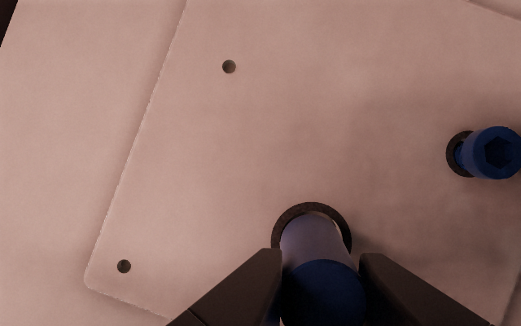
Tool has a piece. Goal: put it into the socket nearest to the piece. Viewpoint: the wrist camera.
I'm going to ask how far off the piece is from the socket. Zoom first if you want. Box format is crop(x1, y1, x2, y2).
crop(230, 160, 380, 310)
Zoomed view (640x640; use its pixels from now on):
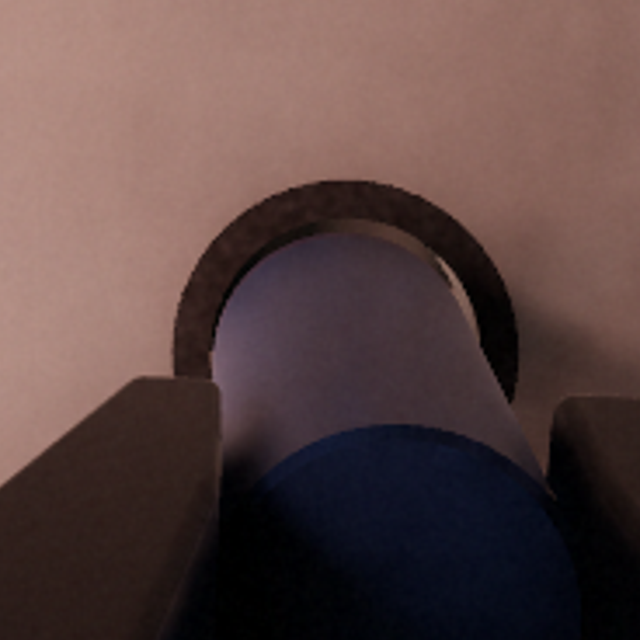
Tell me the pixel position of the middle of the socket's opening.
(345, 353)
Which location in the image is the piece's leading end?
(342, 358)
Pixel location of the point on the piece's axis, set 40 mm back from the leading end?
(386, 550)
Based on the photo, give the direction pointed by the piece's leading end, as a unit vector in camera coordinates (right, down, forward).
[0.04, -0.07, 1.00]
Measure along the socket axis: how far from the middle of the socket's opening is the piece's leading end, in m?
Hard to tell from nearly end-on: probably 0.0000 to 0.0130 m. A look from the side would help.
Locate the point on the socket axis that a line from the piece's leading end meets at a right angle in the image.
(349, 359)
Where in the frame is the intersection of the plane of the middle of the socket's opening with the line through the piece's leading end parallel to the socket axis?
(338, 351)
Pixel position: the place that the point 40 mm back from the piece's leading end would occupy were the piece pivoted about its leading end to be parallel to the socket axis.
(413, 473)
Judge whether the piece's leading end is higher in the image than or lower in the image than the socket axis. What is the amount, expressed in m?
higher, 0.0001 m
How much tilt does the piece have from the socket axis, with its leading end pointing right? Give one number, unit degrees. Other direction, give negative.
2
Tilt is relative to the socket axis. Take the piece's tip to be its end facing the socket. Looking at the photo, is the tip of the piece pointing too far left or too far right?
It's pointing too far right.
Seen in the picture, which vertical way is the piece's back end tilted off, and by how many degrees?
Down, 5°
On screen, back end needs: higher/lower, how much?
Higher, 5°
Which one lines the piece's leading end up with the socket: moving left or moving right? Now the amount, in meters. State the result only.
right, 0.0005 m
